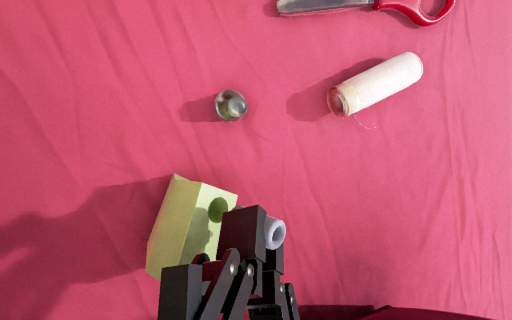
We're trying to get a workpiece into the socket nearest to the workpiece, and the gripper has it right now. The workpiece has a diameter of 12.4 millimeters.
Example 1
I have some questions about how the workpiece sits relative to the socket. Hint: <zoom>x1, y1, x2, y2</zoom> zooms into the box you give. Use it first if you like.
<zoom>170, 170, 310, 310</zoom>
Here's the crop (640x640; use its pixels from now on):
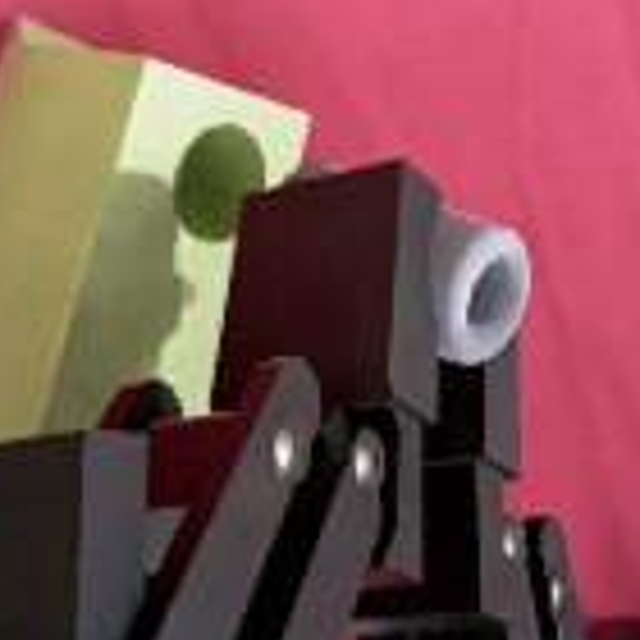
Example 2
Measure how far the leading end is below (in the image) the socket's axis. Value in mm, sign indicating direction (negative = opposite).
1.8
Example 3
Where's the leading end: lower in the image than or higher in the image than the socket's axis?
lower
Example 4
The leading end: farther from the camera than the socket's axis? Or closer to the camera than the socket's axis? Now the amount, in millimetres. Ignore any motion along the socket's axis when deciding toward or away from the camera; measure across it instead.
2.4 mm closer
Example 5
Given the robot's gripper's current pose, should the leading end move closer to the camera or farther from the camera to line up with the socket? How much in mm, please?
2.4 mm farther
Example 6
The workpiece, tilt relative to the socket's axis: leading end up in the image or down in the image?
up
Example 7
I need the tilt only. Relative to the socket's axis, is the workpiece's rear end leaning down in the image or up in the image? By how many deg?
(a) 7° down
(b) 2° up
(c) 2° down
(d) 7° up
a
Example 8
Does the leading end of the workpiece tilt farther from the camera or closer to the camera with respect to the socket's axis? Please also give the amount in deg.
3° closer
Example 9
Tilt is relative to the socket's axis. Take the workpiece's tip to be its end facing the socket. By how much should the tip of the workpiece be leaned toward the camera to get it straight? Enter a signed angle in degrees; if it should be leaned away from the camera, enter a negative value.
-3°
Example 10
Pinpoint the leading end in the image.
[301, 218]
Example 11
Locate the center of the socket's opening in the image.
[221, 183]
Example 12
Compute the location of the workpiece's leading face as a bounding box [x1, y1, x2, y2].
[256, 159, 344, 276]
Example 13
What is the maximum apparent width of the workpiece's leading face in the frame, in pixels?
122
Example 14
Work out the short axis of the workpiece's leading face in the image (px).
81
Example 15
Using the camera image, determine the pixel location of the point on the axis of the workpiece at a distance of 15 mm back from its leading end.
[410, 264]
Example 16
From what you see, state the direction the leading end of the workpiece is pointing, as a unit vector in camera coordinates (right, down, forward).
[-0.73, -0.14, 0.67]
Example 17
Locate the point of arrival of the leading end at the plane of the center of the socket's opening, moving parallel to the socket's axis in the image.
[201, 195]
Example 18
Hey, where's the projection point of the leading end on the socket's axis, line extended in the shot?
[321, 204]
